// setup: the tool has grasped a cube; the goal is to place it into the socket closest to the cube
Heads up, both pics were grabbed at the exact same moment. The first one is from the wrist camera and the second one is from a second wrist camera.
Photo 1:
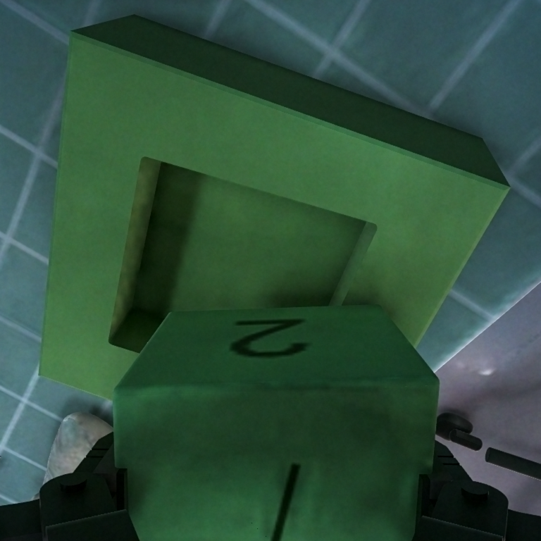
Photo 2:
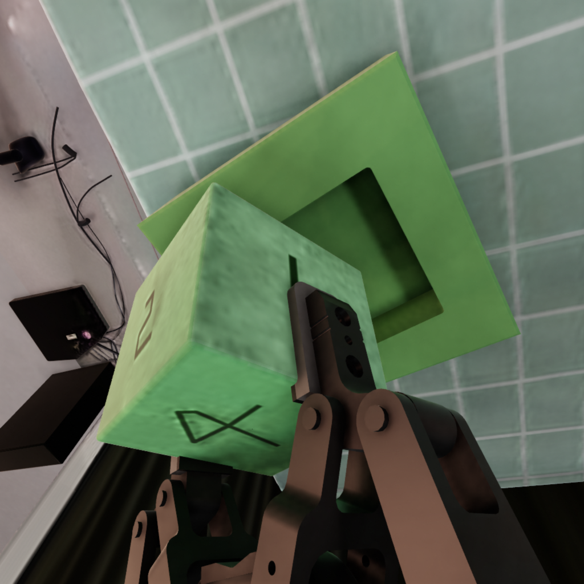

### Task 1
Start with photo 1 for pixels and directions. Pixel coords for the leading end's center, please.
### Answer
(272, 411)

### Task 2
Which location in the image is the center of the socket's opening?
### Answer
(227, 291)

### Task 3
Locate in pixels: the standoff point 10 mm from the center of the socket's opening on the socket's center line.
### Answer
(220, 307)

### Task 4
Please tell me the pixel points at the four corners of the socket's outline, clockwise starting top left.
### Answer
(143, 143), (378, 226), (294, 407), (107, 342)

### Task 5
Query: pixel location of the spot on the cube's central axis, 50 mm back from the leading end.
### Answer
(272, 502)

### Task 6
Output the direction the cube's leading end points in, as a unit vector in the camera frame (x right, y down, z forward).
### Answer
[0.00, -0.18, 0.98]

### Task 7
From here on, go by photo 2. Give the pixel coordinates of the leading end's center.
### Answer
(248, 282)

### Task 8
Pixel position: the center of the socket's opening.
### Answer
(337, 284)

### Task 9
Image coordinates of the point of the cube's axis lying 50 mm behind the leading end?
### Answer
(244, 391)

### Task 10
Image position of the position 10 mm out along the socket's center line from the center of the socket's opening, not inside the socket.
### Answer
(336, 295)

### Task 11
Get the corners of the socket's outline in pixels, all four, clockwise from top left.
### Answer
(224, 250), (369, 166), (448, 318), (312, 372)

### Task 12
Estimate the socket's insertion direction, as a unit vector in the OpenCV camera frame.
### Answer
[0.12, -0.49, 0.87]

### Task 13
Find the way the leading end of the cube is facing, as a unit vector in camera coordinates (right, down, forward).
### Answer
[-0.05, -0.75, 0.66]

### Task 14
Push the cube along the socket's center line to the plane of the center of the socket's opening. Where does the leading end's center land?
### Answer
(256, 263)

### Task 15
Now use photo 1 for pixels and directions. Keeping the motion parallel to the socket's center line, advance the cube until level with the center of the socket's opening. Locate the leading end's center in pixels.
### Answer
(280, 374)

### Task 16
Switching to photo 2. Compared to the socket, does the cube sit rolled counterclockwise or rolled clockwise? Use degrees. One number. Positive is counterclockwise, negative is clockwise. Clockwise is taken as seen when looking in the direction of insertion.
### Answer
17

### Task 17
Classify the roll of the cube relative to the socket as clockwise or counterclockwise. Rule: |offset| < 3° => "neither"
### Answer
Counterclockwise

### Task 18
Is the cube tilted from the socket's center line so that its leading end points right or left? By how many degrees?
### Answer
Left, 13°

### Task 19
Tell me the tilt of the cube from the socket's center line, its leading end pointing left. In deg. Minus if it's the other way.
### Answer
13

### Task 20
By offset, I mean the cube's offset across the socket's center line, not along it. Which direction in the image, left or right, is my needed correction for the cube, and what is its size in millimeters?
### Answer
Right, 38.2 mm

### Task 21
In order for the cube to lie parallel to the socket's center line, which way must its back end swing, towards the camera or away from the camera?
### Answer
Towards

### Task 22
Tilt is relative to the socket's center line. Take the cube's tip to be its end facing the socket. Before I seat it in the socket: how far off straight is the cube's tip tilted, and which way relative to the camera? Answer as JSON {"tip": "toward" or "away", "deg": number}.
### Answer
{"tip": "toward", "deg": 18}

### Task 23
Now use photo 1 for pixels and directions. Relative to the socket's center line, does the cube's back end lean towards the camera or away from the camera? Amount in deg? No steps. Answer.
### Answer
Towards, 22°

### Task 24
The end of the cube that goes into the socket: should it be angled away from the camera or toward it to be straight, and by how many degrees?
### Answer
Toward the camera, 22°

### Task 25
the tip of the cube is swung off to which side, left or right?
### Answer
left
